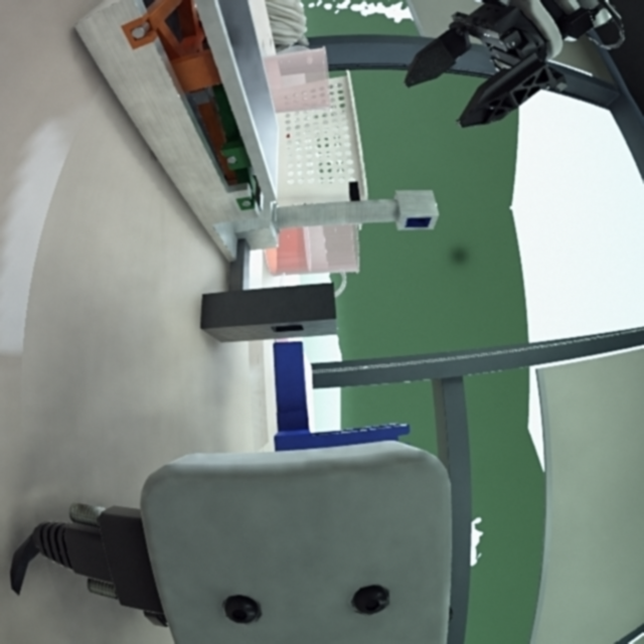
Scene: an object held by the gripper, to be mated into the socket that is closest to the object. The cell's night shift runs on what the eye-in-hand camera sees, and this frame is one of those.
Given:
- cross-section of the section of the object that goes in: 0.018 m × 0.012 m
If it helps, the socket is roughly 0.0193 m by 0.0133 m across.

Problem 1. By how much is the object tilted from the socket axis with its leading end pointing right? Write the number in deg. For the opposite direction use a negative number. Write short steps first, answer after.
Leading end at [287, 343]
50 mm back along its center line: [293, 426]
If it were straight, that would be at [291, 426]
The difference has a component of 2.1 px right
At about 1.71 px/mm, that's 2.1 / 1.71 = 1.2 mm
Its tail end leans asin(1.2 / 50) = 1° that way, so its leading end points left
So: -1
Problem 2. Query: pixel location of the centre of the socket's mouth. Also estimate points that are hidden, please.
[287, 328]
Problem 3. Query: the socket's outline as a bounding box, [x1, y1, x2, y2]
[269, 324, 304, 332]
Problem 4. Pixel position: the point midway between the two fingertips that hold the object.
[296, 479]
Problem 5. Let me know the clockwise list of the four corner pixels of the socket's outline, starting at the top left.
[269, 326], [301, 324], [304, 330], [274, 332]
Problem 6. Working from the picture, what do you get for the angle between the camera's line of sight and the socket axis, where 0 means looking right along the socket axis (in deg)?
74 degrees
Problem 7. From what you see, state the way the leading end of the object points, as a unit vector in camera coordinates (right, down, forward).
[-0.08, -0.96, 0.26]
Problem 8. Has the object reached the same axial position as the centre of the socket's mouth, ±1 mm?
no
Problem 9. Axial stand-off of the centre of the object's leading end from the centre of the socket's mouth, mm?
9.2 mm
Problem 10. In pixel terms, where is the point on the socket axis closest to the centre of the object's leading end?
[287, 343]
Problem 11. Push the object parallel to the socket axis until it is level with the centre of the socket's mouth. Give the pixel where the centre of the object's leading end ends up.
[287, 328]
